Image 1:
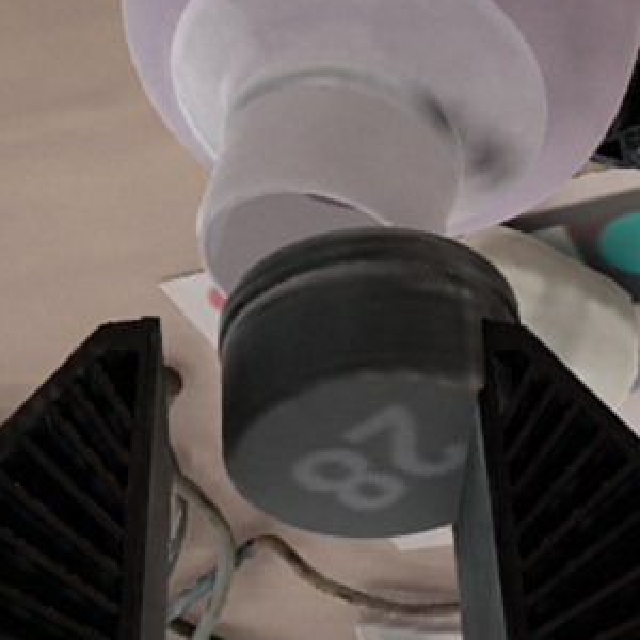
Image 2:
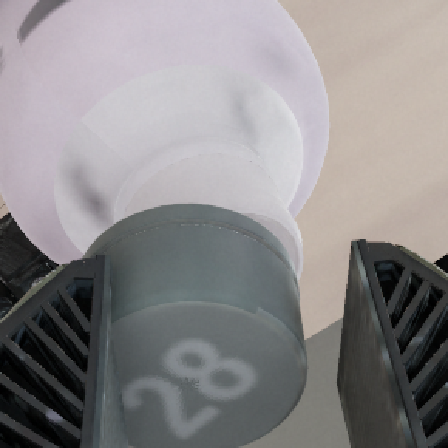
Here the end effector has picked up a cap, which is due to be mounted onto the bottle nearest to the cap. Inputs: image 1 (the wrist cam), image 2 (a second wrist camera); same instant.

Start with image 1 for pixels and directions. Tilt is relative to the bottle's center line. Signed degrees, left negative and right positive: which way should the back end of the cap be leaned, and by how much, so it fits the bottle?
-13°

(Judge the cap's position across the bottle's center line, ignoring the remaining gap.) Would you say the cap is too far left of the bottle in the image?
No

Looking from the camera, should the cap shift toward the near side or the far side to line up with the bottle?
Near side

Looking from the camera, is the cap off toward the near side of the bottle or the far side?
Far side
